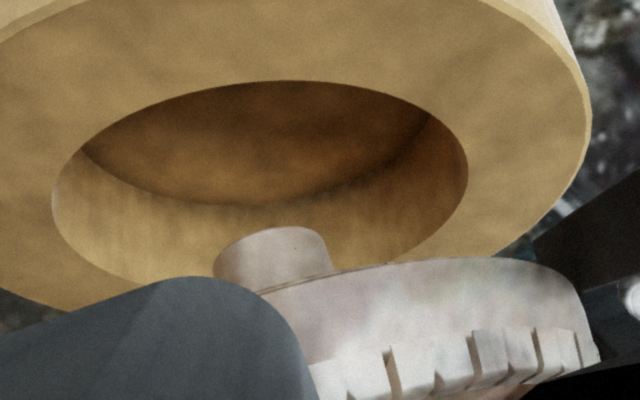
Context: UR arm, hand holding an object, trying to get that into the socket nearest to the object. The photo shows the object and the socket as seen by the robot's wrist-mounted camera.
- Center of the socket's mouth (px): (267, 212)
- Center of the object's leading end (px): (268, 256)
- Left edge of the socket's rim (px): (60, 233)
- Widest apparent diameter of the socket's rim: 419 px
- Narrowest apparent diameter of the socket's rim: 211 px
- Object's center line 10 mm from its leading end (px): (283, 309)
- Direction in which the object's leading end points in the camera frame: [-0.28, -0.81, 0.51]
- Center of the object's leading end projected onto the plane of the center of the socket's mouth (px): (262, 197)
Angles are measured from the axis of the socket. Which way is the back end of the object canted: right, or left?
It's canted right.
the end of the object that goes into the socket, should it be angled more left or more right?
right
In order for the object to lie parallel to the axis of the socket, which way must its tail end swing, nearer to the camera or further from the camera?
Further
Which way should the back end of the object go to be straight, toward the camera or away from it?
Away from the camera, by 2°.
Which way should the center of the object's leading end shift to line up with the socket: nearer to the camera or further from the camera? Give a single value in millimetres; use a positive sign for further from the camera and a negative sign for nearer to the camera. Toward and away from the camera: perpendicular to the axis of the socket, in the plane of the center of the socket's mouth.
6
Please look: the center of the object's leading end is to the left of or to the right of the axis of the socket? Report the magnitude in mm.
1 mm left
